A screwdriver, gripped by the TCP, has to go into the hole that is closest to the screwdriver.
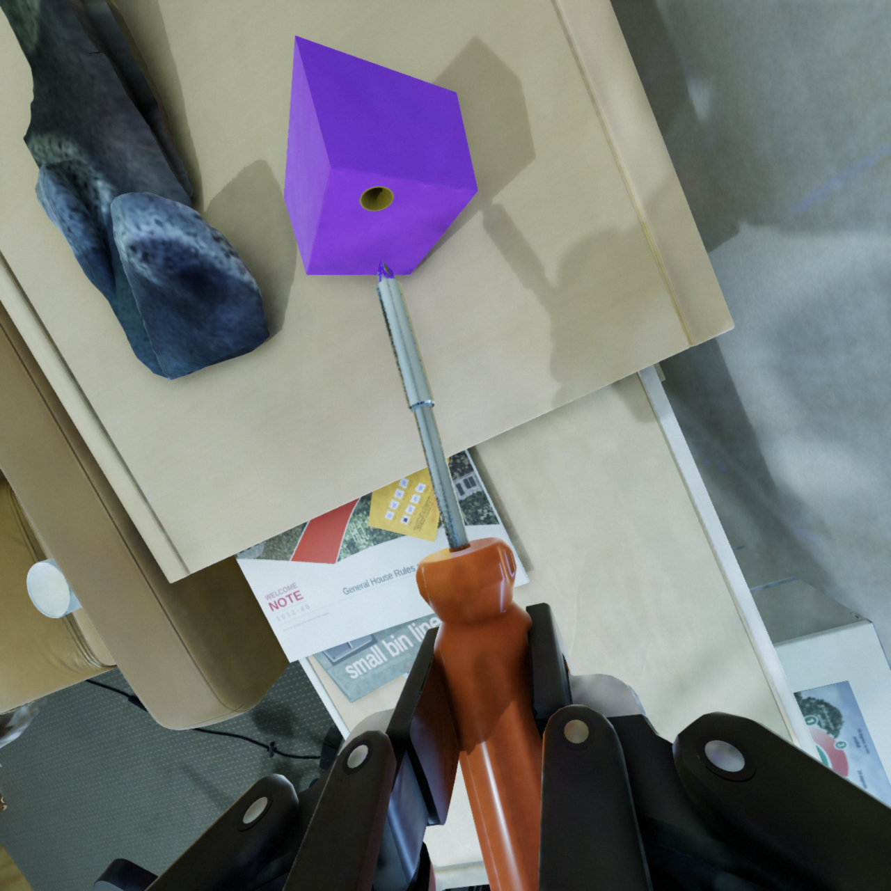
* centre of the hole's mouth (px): (376, 199)
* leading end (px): (381, 261)
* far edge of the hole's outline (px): (379, 209)
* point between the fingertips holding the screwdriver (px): (496, 643)
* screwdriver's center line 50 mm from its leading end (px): (415, 386)
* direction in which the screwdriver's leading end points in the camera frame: [-0.27, -0.94, 0.19]
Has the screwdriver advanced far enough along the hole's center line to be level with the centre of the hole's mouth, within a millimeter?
no
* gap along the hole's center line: 18.3 mm
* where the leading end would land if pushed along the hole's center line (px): (367, 208)
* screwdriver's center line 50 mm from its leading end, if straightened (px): (416, 396)
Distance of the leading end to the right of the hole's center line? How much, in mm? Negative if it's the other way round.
-4.0
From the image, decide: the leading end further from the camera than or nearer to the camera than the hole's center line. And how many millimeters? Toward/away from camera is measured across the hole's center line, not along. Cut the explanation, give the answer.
further, 3.5 mm
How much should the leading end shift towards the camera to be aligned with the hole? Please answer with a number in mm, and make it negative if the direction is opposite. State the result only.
3.5
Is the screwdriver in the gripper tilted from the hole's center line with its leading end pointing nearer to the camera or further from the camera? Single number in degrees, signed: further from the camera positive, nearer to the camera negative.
18
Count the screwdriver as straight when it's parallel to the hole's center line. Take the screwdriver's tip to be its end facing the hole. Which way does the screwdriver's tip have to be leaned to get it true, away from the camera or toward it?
Toward
